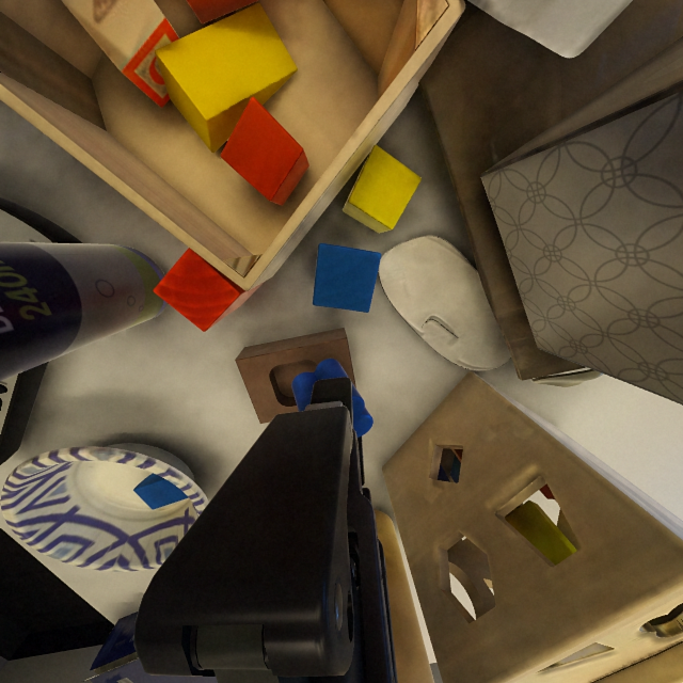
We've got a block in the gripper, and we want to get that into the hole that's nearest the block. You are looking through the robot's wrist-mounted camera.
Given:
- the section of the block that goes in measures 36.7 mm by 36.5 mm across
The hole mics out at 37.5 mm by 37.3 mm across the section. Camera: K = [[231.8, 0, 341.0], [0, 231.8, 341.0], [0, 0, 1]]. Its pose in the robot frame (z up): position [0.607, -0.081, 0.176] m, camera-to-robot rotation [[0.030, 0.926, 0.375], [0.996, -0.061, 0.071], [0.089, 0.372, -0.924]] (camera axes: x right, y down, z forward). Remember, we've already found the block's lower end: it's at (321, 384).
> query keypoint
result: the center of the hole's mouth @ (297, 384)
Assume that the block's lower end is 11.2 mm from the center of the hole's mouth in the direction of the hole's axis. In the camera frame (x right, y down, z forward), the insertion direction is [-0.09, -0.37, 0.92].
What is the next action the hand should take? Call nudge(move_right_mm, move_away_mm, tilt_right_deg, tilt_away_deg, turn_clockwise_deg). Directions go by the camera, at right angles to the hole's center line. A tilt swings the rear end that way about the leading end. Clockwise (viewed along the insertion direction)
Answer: nudge(-17.3, 7.5, -17, -4, 13)
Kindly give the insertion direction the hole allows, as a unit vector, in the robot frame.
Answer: [0.00, 0.00, -1.00]
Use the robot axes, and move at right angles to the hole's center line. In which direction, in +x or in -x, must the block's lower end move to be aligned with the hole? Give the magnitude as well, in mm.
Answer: 5 mm +x
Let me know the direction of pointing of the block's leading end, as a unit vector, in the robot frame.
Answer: [-0.10, -0.28, -0.95]
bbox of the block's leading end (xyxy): [286, 353, 351, 413]
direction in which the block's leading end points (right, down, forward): [-0.37, -0.43, 0.82]
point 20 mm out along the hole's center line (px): (295, 400)
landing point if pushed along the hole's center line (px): (321, 376)
